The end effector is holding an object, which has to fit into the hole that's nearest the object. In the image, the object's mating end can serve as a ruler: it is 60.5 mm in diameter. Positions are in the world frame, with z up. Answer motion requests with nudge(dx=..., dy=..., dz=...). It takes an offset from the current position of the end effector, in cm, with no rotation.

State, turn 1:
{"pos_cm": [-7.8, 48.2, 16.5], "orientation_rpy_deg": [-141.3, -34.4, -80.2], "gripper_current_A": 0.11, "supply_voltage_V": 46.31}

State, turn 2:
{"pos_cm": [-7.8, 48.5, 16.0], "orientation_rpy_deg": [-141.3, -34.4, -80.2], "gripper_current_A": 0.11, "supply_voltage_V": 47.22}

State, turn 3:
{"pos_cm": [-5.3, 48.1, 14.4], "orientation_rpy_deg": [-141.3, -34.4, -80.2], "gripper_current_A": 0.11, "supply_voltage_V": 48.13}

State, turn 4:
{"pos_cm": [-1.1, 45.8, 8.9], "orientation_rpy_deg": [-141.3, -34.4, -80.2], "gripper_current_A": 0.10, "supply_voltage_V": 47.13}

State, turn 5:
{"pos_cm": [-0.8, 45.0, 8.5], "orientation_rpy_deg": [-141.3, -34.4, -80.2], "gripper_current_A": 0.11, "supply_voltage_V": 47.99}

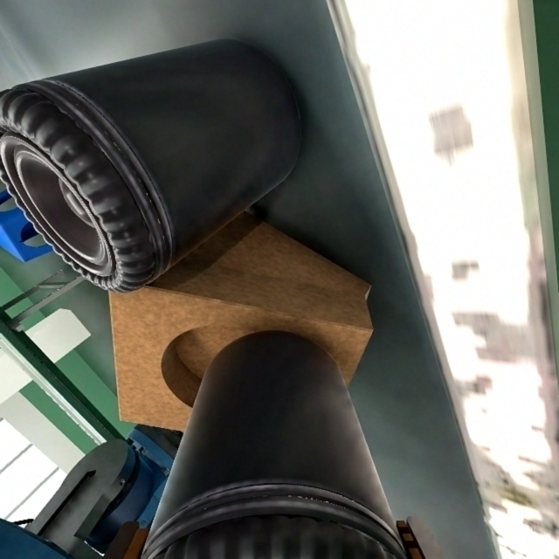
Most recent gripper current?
0.11 A

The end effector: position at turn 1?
[-7.8, 48.2, 16.5]
